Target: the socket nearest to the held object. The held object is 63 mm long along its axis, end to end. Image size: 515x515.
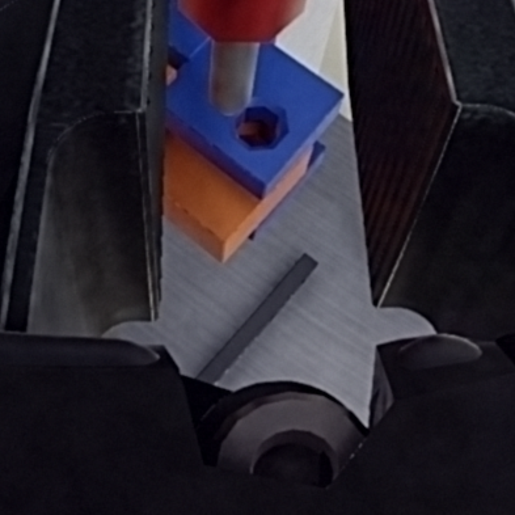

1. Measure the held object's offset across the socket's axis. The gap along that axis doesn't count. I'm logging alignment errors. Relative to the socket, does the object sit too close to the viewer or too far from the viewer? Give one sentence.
It sits too close to the viewer.
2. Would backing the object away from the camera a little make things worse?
No
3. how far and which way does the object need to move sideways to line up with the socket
5.1 mm right
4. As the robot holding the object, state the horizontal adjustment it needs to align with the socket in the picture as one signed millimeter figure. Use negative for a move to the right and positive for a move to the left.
-5.1 mm
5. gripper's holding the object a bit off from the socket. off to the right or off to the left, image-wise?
to the left
